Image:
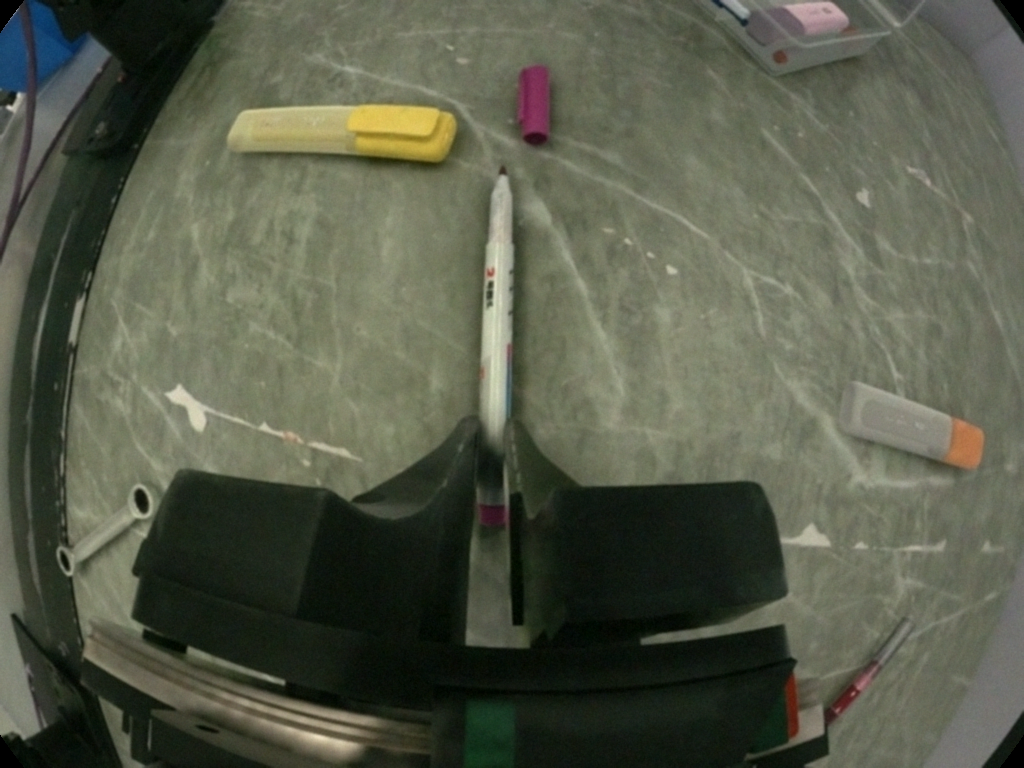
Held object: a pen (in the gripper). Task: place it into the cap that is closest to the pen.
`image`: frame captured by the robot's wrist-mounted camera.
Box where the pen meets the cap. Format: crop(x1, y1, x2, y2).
crop(400, 80, 580, 260)
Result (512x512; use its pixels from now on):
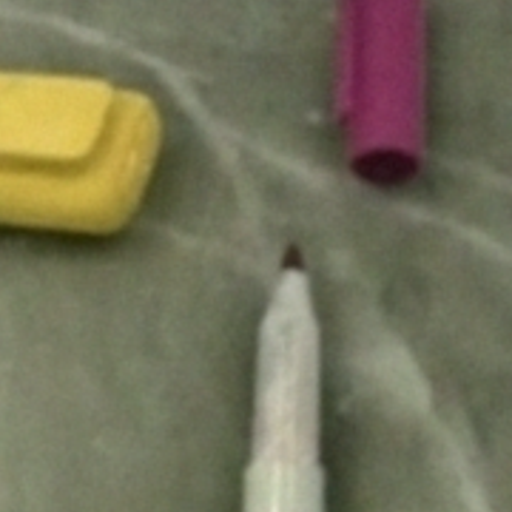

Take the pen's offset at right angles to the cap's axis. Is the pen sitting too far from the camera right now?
No

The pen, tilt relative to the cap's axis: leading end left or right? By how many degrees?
0°

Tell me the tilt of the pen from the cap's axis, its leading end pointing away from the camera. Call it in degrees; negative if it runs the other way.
1
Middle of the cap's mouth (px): (385, 166)
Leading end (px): (293, 244)
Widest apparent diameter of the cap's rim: 63 px
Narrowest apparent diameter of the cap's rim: 35 px
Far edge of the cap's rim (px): (384, 184)
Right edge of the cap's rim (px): (417, 168)
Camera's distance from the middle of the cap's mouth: 18.9 cm
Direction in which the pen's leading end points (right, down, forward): [0.03, -1.00, 0.06]
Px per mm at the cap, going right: 6.8
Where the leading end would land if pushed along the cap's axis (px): (297, 148)
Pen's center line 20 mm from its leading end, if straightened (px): (287, 368)
